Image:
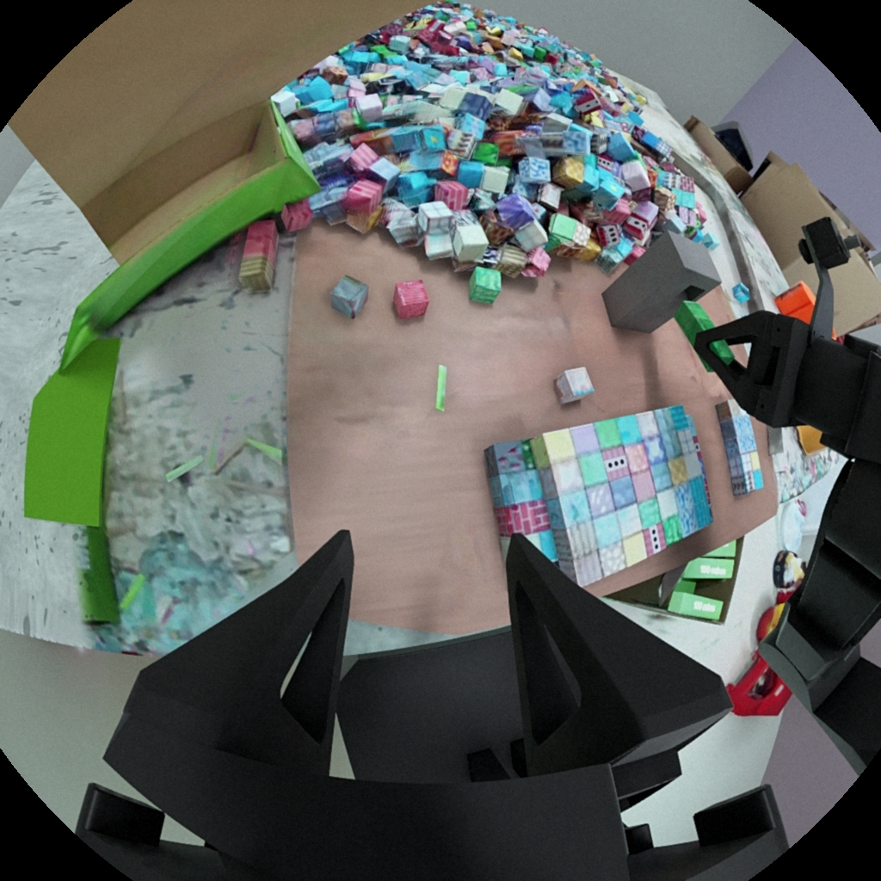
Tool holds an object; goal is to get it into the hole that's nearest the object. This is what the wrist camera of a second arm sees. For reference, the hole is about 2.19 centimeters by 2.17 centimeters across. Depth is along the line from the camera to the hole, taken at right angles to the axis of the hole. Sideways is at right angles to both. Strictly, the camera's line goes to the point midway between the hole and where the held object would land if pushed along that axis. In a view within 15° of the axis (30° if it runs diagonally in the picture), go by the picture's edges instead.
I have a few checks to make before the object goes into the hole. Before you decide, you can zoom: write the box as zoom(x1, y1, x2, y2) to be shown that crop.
zoom(630, 250, 760, 380)
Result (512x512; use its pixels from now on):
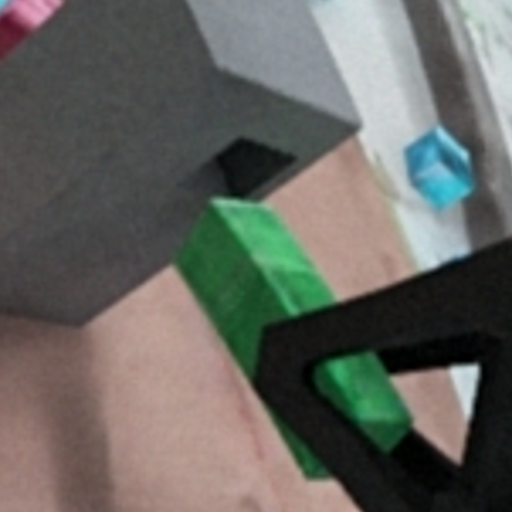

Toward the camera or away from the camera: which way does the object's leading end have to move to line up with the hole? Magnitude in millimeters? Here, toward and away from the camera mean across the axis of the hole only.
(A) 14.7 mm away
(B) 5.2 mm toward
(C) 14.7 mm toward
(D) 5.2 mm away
B

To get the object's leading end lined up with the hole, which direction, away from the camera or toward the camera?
Toward

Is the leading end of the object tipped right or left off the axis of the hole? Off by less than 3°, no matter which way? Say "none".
Left

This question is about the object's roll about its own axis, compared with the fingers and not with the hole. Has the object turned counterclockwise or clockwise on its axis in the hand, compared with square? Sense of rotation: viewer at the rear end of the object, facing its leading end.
Counterclockwise

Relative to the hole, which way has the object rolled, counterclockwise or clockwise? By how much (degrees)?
Counterclockwise, 7°

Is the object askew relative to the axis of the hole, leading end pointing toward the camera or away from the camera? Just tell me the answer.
Away
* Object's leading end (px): [220, 233]
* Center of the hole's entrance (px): [238, 171]
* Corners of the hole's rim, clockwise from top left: [174, 186], [240, 135], [300, 158], [235, 205]
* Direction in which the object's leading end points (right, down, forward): [-0.16, -0.87, 0.46]
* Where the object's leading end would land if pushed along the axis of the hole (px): [206, 194]
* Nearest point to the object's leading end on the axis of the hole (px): [253, 211]
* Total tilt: 16°
